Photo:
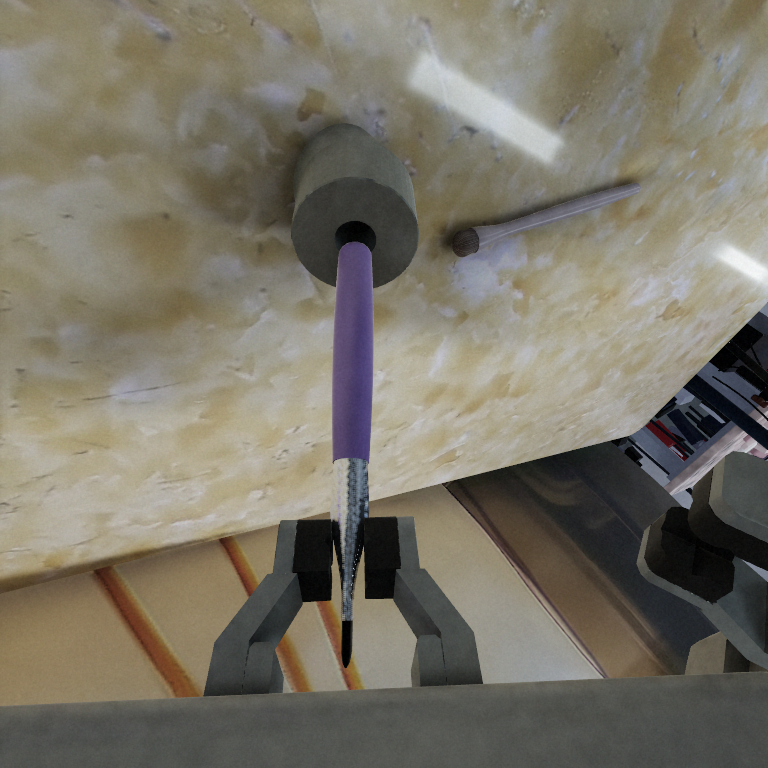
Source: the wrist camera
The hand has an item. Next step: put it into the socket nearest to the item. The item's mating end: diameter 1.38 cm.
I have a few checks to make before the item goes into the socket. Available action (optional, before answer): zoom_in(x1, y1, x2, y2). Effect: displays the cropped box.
zoom_in(260, 160, 450, 350)
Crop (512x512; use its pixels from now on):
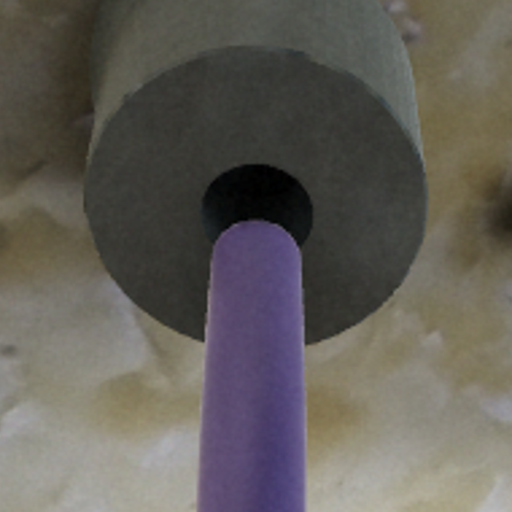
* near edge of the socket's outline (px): (258, 164)

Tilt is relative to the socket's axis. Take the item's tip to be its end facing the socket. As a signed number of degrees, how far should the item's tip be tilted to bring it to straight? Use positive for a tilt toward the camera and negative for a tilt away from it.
-16°
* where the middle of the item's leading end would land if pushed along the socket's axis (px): (258, 189)
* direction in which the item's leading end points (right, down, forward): [-0.01, -0.91, 0.42]
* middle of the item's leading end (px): (257, 233)
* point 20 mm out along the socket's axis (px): (254, 293)
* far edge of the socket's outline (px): (255, 264)

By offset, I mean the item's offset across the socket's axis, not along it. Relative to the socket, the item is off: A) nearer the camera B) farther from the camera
A
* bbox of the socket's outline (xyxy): [200, 164, 313, 264]
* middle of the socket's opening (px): (256, 215)
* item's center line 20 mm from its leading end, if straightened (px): (254, 317)
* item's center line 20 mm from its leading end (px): (254, 346)
